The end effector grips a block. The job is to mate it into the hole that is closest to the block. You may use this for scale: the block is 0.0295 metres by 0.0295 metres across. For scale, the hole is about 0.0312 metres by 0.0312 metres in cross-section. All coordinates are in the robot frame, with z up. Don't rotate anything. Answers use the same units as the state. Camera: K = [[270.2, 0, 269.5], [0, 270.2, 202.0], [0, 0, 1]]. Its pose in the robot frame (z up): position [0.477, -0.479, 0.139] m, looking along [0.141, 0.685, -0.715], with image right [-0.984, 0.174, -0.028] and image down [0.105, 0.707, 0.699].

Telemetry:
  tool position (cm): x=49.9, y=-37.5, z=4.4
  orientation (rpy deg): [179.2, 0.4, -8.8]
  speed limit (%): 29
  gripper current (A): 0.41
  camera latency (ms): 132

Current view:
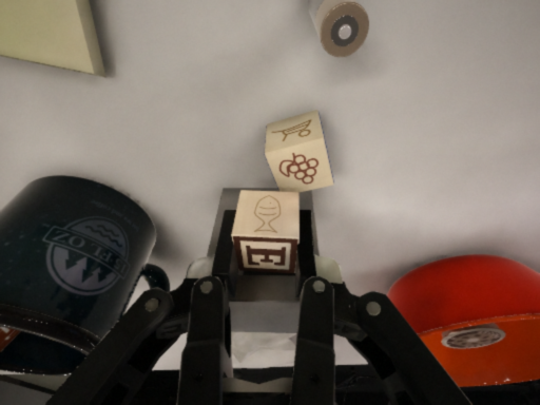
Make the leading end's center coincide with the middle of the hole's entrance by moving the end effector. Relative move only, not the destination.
x=0.0, y=0.1, z=0.0
